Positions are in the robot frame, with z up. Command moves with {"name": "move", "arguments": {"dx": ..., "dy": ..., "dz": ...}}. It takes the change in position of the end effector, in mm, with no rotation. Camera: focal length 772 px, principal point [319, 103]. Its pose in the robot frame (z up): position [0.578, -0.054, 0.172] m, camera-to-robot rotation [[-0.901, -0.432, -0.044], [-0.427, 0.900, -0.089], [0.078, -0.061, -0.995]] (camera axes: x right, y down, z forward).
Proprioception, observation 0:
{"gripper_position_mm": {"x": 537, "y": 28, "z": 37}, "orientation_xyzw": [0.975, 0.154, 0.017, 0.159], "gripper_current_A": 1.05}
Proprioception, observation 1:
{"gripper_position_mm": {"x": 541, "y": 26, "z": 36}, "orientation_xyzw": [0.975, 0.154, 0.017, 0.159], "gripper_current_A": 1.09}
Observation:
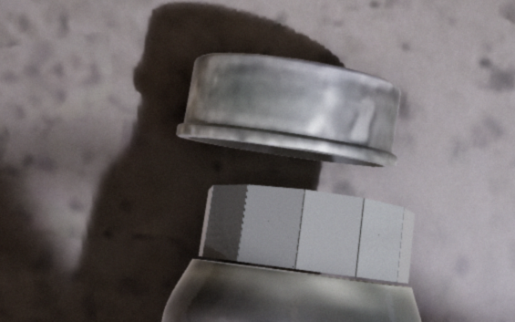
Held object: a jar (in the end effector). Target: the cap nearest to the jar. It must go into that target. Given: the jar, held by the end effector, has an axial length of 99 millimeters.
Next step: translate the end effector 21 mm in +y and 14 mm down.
{"name": "move", "arguments": {"dx": 0, "dy": 21, "dz": -14}}
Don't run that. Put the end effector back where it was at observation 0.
{"name": "move", "arguments": {"dx": -4, "dy": 2, "dz": 1}}
